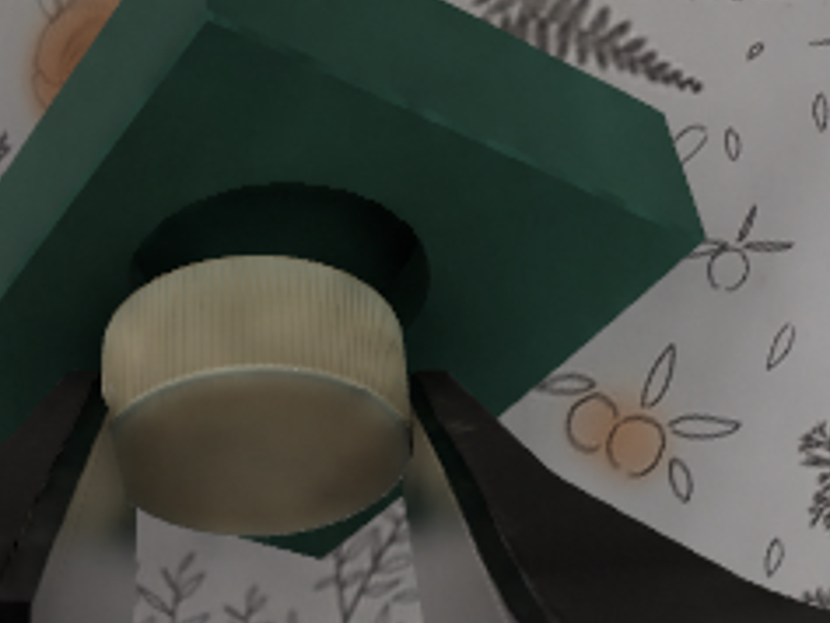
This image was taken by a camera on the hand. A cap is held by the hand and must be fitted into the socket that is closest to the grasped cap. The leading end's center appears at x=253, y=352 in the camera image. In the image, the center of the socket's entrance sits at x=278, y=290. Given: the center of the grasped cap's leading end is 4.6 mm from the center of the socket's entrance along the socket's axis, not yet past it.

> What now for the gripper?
Move the cap 2.9 mm to the right and 4.2 mm toward the viewer. Then guide it straight in.
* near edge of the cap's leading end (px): x=246, y=254
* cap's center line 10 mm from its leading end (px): x=255, y=433
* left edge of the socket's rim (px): x=125, y=298
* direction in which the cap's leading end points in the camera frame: [-0.01, -0.68, 0.73]
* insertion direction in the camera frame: [-0.03, -0.67, 0.74]
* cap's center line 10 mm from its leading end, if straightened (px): x=256, y=433
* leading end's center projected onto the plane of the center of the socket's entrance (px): x=251, y=317
